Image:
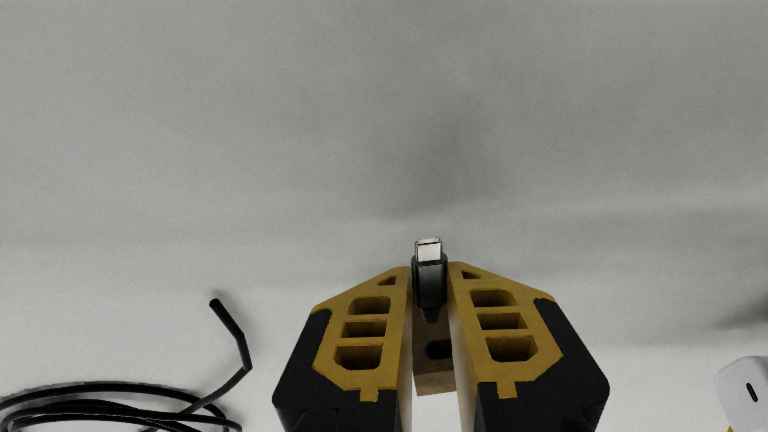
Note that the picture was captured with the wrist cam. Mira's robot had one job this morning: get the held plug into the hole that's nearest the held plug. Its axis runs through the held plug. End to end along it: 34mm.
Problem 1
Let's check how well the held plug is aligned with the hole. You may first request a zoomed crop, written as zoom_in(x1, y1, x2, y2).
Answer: zoom_in(330, 220, 500, 390)
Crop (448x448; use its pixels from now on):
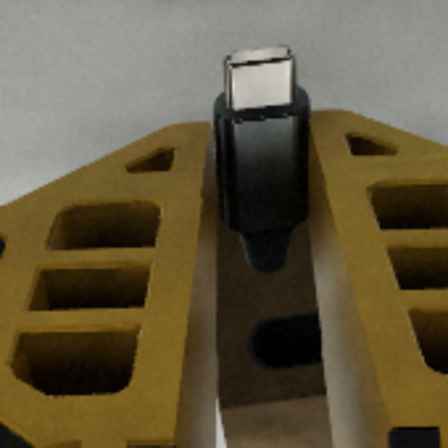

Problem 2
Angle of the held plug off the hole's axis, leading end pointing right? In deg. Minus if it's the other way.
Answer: -2

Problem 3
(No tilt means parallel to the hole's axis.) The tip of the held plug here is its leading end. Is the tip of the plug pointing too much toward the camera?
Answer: Yes

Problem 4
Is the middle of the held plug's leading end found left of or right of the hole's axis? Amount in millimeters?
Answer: Left, 3 mm

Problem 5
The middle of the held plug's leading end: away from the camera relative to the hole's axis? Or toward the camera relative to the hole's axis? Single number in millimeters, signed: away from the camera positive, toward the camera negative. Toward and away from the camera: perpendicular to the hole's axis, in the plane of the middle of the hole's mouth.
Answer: -1
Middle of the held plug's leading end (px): (267, 260)
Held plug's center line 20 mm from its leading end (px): (263, 146)
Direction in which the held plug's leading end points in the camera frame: [0.08, 0.80, 0.60]
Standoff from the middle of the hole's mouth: 28 mm
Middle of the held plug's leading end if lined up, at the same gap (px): (290, 254)
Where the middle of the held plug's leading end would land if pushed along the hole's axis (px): (275, 345)
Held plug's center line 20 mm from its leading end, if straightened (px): (260, 184)
